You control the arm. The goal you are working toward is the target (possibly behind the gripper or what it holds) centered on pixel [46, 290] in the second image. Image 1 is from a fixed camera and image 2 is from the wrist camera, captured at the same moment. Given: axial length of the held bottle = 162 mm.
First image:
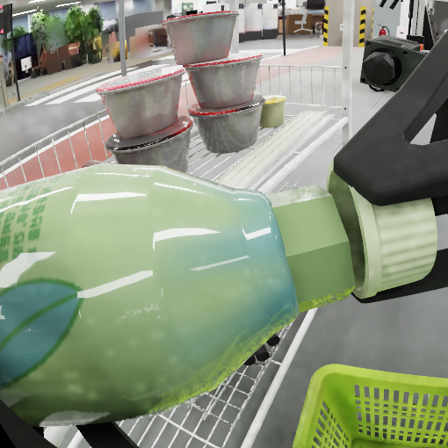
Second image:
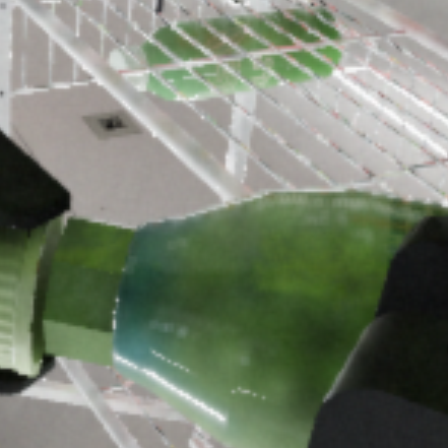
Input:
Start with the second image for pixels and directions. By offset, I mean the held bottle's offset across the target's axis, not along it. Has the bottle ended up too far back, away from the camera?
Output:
No

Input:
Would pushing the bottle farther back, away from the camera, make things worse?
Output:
No

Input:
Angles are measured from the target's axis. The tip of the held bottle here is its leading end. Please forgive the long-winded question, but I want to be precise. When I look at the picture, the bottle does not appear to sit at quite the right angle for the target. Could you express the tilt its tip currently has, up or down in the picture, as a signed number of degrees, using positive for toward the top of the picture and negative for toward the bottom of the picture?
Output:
+3°

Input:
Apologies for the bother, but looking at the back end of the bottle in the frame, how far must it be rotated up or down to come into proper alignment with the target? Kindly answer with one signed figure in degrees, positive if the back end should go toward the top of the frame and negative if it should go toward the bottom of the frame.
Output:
+3°

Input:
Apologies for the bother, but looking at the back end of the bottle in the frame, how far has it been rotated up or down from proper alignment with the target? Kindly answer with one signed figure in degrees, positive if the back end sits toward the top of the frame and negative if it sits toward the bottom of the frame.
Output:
-3°

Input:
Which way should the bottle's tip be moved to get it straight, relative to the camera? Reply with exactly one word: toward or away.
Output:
toward

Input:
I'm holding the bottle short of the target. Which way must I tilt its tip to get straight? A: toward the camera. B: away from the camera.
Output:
A

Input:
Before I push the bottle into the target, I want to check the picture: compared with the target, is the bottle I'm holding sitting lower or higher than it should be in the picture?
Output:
higher

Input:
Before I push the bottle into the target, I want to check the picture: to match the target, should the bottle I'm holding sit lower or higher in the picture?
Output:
lower

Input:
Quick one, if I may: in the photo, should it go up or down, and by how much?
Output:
Down, 1.7 mm
